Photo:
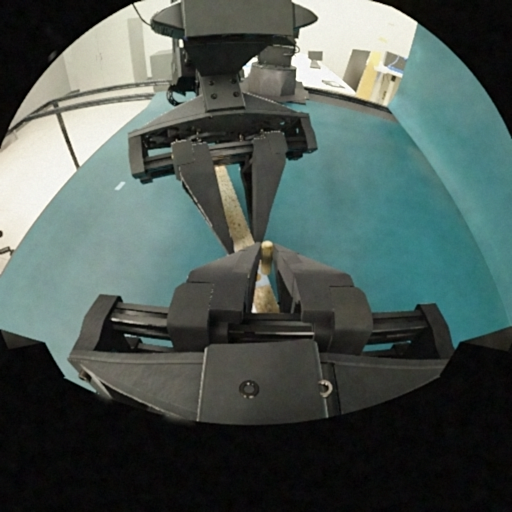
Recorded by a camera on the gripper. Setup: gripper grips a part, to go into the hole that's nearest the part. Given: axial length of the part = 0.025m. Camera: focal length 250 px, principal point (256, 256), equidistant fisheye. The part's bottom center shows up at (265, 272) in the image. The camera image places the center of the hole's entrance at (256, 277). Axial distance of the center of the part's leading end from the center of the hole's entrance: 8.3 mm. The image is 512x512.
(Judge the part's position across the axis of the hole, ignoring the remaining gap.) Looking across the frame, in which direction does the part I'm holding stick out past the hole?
To the right.
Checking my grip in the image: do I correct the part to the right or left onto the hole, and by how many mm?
Left, 6.5 mm
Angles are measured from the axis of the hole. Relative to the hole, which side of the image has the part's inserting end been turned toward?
Right
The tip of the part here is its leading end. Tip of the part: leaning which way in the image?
Right
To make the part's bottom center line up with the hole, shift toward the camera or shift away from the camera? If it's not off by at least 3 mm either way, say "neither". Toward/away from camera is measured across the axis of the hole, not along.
neither
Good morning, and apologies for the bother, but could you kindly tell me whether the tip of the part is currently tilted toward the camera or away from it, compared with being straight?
Toward
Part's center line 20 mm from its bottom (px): (267, 249)
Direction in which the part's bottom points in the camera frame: [-0.02, 0.79, 0.61]
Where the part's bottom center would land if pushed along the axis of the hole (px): (264, 278)
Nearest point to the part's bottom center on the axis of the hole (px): (256, 270)
